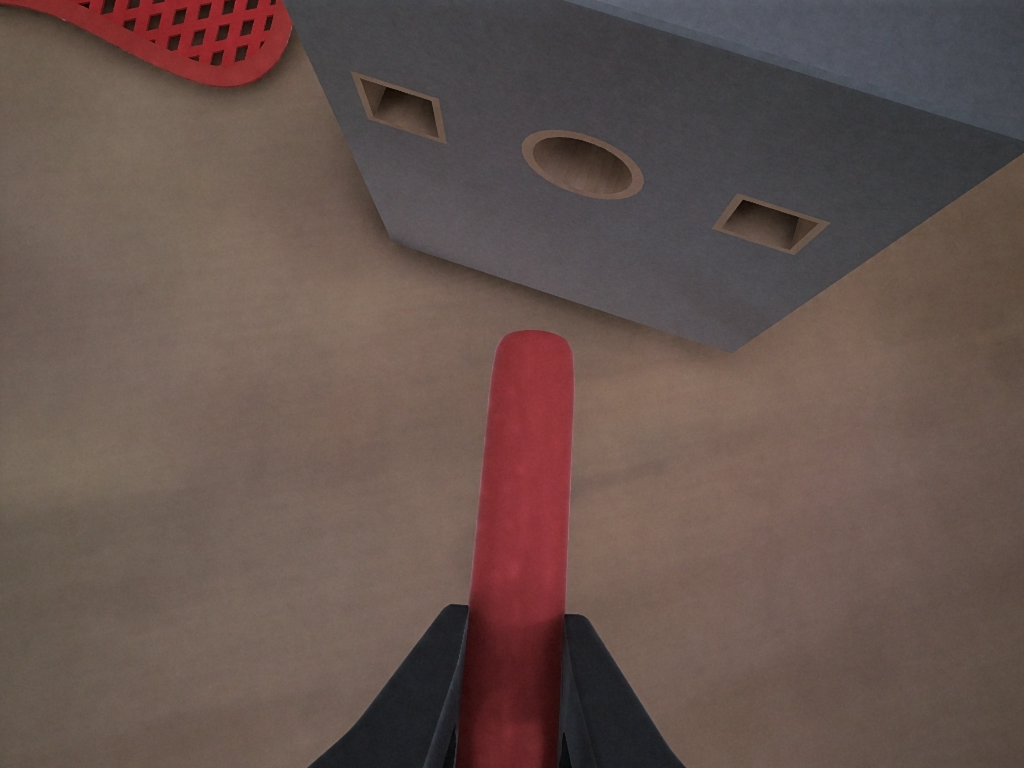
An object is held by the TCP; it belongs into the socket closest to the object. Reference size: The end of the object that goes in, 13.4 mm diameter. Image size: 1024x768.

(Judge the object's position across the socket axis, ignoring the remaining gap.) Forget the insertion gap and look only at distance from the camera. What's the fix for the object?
Move it toward the camera.
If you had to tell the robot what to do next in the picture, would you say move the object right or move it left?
I'd say move it left.
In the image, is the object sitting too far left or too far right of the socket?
Right
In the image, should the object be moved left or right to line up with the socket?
Left
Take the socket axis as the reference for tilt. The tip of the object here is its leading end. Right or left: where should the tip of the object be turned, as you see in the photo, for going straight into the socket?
right
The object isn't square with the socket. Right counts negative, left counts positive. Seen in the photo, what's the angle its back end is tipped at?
-14°
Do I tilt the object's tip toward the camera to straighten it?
Yes.
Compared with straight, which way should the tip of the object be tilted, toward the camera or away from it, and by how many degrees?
Toward the camera, 12°
